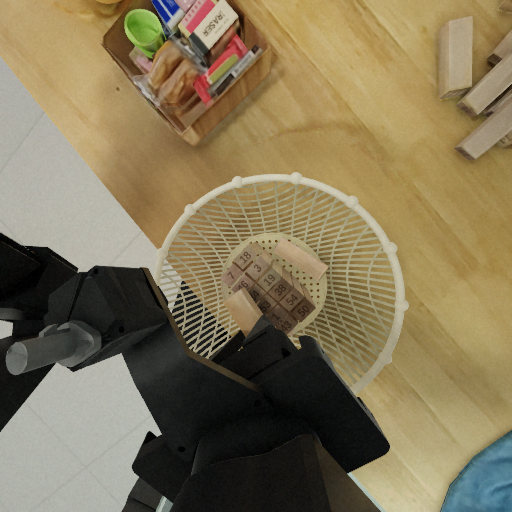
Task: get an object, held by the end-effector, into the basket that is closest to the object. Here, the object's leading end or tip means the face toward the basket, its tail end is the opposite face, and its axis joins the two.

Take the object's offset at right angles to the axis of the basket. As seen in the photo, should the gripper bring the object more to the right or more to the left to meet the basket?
It should bring it more to the right.

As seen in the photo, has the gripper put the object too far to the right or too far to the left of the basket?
It has put it too far to the left.

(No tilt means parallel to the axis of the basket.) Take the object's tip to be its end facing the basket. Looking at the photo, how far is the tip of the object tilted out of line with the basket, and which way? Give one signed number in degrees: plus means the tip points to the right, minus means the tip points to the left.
4°

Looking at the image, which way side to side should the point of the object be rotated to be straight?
Left

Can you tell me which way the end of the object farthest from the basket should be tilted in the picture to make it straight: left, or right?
Right

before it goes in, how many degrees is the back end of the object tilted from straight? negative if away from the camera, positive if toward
+6°

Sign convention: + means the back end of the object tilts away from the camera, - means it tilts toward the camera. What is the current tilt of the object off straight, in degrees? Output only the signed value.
-6

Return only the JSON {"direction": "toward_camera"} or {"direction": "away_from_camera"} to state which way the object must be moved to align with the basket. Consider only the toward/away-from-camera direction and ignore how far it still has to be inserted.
{"direction": "toward_camera"}

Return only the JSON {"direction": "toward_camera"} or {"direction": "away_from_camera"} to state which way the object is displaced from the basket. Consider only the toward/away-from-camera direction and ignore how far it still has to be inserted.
{"direction": "away_from_camera"}
